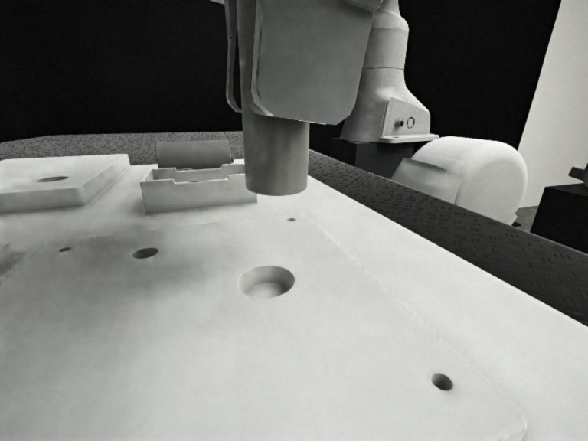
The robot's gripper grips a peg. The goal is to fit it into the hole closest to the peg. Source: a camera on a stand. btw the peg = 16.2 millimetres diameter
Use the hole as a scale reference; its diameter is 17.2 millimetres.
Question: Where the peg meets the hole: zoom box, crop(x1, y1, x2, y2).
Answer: crop(170, 100, 440, 370)
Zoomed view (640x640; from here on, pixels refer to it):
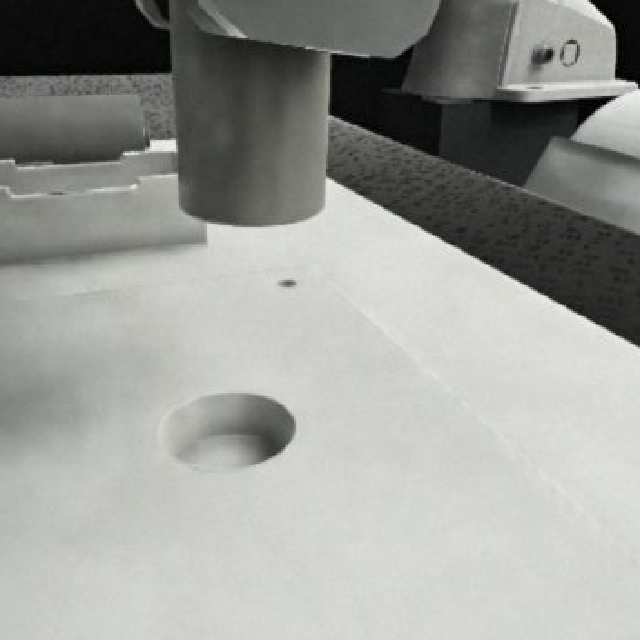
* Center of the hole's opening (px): (227, 426)
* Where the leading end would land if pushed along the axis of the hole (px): (258, 430)
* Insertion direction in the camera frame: [0.00, 0.93, 0.37]
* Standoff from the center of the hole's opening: 29.4 mm
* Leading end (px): (252, 207)
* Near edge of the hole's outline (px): (227, 468)
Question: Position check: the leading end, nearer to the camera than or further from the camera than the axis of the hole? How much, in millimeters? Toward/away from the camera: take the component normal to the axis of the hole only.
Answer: Nearer, 1.4 mm
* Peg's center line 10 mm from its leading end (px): (252, 115)
